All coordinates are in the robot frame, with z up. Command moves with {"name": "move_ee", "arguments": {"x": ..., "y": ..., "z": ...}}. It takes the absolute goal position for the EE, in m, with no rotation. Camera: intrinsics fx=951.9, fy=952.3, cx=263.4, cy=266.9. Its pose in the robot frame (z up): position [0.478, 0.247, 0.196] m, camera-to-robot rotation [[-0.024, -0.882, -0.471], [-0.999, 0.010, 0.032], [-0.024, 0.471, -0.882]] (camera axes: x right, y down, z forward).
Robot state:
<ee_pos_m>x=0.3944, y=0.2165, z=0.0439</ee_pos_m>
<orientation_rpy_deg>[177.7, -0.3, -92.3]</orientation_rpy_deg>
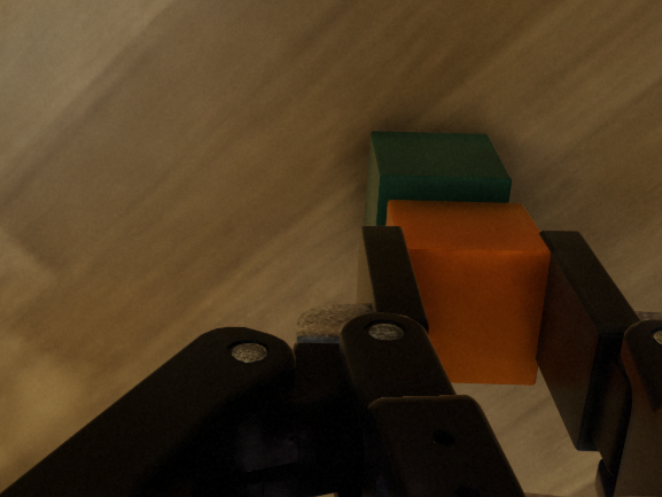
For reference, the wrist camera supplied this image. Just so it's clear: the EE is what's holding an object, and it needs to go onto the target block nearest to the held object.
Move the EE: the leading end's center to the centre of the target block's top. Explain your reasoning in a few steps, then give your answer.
Now at x=0.3944, y=0.2165, z=0.0439
Move by x=0.0050, y=0.0019, z=-0.0015
x: 0.3944 + 0.0050 = 0.3994
y: 0.2165 + 0.0019 = 0.2184
z: 0.0439 - 0.0015 = 0.0424
Answer: {"name": "move_ee", "arguments": {"x": 0.3994, "y": 0.2184, "z": 0.0424}}
